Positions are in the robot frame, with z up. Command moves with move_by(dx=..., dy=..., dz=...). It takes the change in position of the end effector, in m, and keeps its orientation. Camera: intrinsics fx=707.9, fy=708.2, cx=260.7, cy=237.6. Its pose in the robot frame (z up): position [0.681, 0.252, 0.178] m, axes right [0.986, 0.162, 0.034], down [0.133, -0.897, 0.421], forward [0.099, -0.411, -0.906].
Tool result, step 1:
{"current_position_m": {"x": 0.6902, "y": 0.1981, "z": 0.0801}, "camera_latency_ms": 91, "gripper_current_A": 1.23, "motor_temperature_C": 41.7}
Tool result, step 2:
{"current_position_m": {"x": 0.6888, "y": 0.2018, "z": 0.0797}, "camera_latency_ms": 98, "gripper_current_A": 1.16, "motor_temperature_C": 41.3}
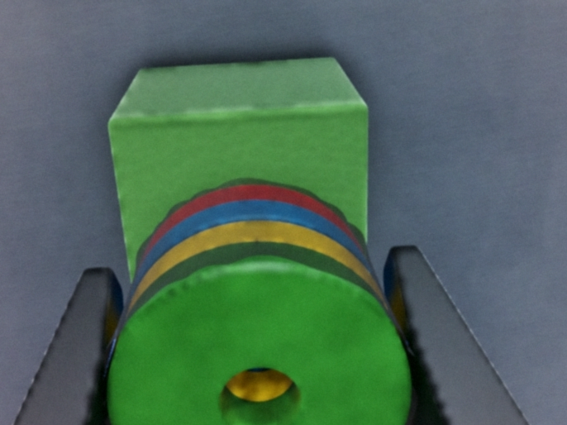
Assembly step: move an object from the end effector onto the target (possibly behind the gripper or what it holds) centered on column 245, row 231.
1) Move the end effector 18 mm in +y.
move_by(dx=0.0000, dy=0.0180, dz=0.0000)
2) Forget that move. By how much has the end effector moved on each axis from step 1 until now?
{"x": -0.0014, "y": 0.0037, "z": -0.0004}
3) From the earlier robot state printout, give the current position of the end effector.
{"x": 0.6888, "y": 0.2018, "z": 0.0797}
